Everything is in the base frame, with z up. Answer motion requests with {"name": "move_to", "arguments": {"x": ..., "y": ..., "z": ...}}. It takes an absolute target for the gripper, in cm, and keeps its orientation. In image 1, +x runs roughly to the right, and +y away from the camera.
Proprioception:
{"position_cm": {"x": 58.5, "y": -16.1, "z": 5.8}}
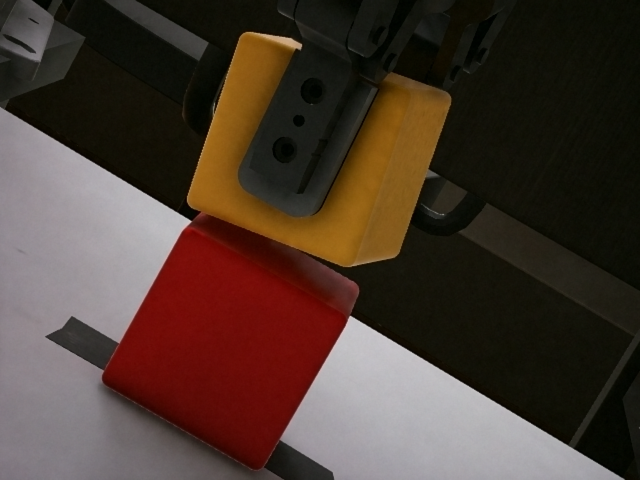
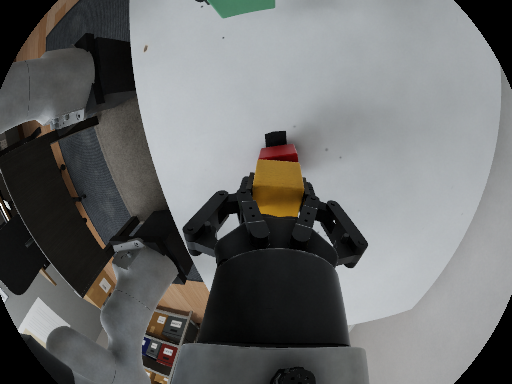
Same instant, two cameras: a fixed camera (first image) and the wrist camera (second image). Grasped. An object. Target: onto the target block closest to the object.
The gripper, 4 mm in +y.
{"name": "move_to", "arguments": {"x": 58.5, "y": -15.7, "z": 5.8}}
